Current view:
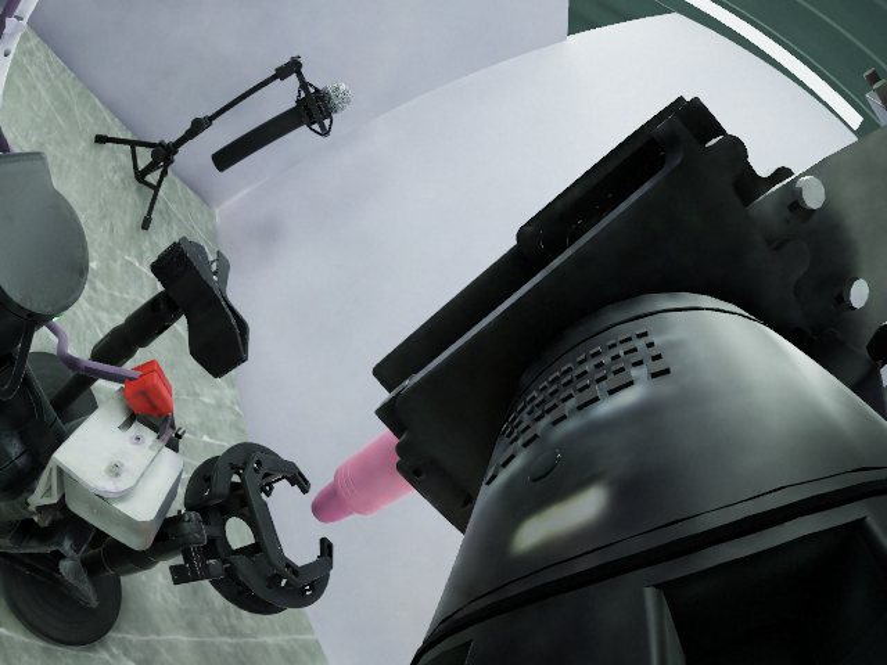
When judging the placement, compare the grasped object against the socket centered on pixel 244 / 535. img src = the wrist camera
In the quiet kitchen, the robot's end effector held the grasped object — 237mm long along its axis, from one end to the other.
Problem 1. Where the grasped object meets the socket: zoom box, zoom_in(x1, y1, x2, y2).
zoom_in(120, 350, 430, 660)
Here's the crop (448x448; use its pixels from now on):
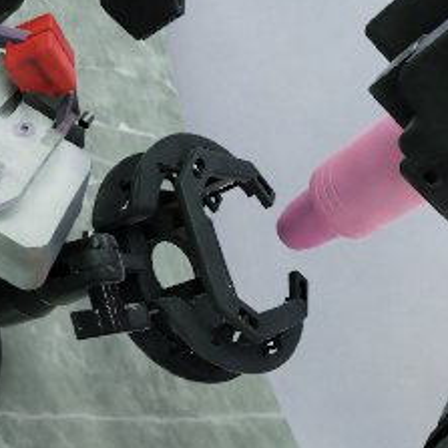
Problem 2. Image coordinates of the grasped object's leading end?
(291, 232)
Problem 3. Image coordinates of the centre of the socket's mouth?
(179, 268)
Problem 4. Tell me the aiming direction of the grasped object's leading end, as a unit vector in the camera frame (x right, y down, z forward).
[-0.72, 0.60, 0.35]
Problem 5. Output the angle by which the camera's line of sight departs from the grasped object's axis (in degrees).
40
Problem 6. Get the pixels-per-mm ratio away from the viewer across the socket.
1.4
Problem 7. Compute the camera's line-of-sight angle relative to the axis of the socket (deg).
49
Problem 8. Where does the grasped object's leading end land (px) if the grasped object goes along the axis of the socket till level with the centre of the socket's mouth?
(192, 268)
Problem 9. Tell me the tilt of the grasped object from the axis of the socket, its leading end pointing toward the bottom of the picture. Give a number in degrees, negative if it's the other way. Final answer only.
6
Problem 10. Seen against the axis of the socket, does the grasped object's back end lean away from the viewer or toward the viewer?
toward
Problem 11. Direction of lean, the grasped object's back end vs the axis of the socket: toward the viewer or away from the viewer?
toward
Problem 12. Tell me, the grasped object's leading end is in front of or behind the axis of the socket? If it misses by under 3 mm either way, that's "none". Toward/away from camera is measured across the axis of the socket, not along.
behind
